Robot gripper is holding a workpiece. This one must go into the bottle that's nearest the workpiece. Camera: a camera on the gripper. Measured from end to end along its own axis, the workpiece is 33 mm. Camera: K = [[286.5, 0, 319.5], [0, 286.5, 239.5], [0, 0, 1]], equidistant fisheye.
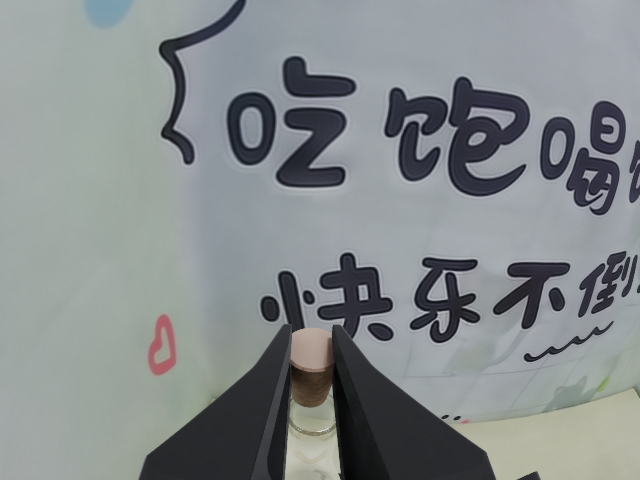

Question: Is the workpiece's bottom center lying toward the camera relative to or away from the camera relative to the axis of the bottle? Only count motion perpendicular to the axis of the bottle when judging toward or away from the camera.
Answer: Away
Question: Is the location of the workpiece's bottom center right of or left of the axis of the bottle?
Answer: Left
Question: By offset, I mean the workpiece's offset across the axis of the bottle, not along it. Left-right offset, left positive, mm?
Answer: 3 mm
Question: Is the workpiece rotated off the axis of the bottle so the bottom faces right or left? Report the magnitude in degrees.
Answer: Left, 1 degree
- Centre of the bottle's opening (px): [314, 410]
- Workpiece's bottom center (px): [309, 393]
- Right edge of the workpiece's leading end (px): [327, 394]
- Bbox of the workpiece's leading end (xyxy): [290, 378, 327, 408]
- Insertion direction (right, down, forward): [-0.05, 0.90, 0.43]
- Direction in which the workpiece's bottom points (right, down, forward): [-0.07, 0.89, 0.45]
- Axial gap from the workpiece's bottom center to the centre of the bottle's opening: 14 mm
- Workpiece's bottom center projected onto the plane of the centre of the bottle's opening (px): [308, 407]
